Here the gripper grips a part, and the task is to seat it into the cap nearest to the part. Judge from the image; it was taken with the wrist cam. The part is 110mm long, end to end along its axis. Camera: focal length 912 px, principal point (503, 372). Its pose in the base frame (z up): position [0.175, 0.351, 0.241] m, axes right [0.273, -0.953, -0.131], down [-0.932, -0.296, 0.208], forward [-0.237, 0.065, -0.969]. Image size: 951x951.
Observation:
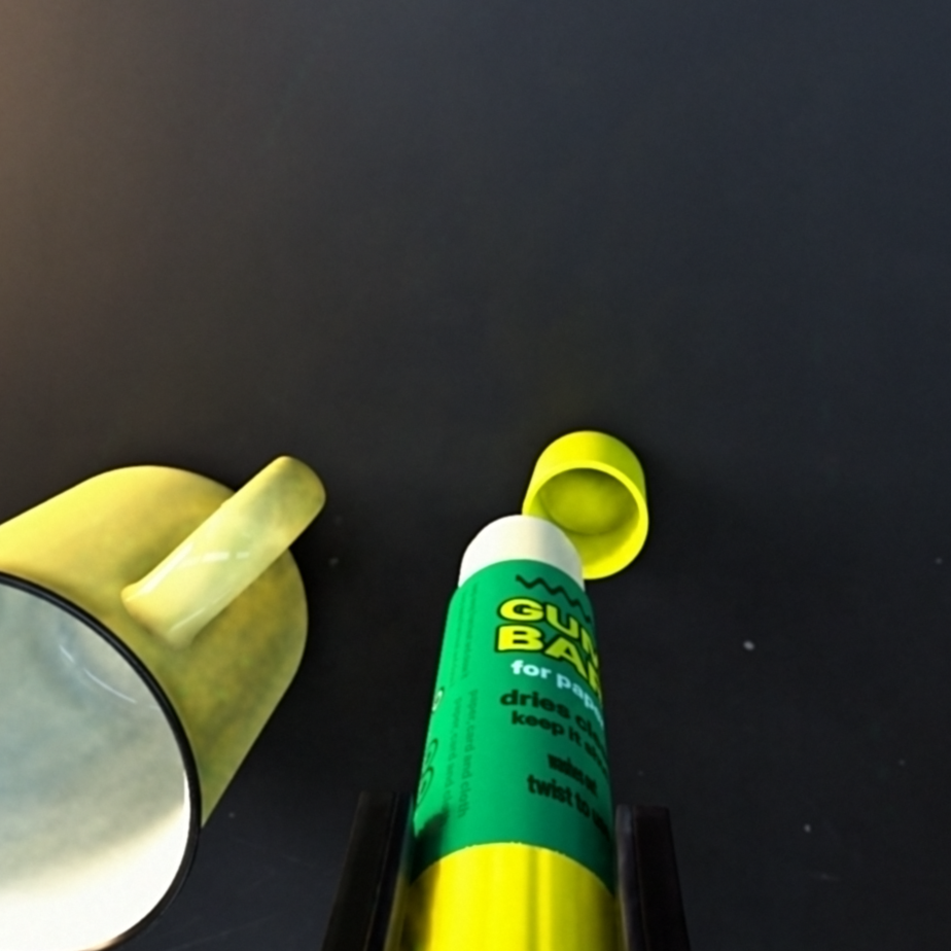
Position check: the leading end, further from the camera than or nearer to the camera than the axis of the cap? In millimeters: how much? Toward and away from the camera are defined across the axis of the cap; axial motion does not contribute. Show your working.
Leading end at (522, 562), cap at (584, 520)
Gap along the axis ≈ 18.4 mm
Pushed straight in, it lands at (530, 532)
Its miss has a component of 22.4 px further from the camera
Scale that way ≈ 3.8 px/mm
Offset = 22.4 / 3.8 = 5.9 mm
Answer: further, 5.9 mm
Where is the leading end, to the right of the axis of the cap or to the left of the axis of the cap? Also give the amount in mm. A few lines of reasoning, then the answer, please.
Leading end at (522, 562), cap at (584, 520)
Gap along the axis ≈ 18.4 mm
Pushed straight in, it lands at (530, 532)
Its miss has a component of 50.4 px to the left
Scale that way ≈ 4.07 px/mm
Offset = 50.4 / 4.07 = 12.4 mm
Answer: left, 12.4 mm
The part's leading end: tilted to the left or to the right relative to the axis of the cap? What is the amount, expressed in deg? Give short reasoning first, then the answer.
Leading end at (522, 562)
50 mm back along its center line: (517, 708)
If it were straight, that would be at (490, 679)
The difference has a component of 31.5 px to the right
At about 5.7 px/mm, that's 31.5 / 5.7 = 5.5 mm
Its rear end leans asin(5.5 / 50) = 6° that way, so its leading end points to the left
Answer: left, 6°
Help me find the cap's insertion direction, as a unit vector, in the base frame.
[0.00, 0.00, -1.00]
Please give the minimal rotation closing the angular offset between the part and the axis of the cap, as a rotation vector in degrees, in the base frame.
[-7, 5, 0]
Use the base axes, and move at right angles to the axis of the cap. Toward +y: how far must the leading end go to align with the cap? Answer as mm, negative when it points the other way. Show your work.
Move to the right ≈ 12.4 mm, along [0.11, -0.99, 0.00]
Move further from the camera ≈ -5.9 mm, along [-0.99, -0.11, 0.00]
y: 12.4 × -0.99 + -5.9 × -0.11 = -11.6 mm
Answer: -11.6
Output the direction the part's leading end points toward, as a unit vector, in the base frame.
[0.08, 0.12, -0.99]
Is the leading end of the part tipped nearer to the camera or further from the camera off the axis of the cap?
nearer
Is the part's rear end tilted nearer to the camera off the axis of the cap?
no
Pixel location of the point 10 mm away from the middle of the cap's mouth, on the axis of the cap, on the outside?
(582, 536)
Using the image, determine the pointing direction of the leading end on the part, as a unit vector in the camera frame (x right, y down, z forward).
[0.04, -0.32, 0.95]
